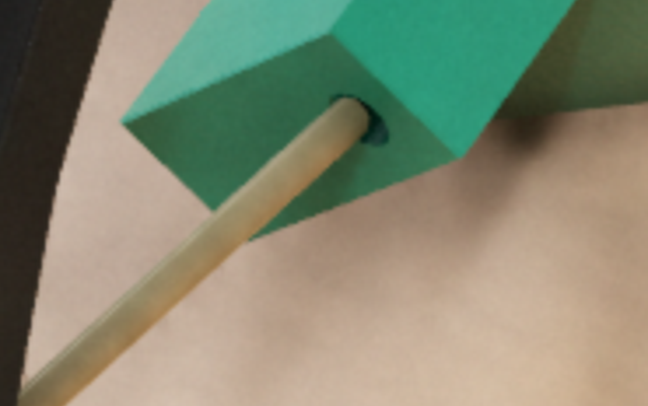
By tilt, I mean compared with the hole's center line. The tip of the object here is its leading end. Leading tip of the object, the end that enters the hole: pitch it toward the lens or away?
Toward the lens
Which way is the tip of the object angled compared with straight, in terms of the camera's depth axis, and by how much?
Away from the camera, 7°
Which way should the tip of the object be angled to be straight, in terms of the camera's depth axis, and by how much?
Toward the camera, 7°
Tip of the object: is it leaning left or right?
Right.
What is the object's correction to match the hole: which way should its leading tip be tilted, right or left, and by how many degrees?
Left, 9 degrees
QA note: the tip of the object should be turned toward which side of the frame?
Left
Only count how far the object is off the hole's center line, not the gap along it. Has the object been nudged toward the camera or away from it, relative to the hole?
Toward it
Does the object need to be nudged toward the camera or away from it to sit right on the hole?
Away from it
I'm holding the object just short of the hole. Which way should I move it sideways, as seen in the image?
Right.
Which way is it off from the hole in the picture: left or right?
Left
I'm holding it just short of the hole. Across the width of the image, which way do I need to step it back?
To the right.
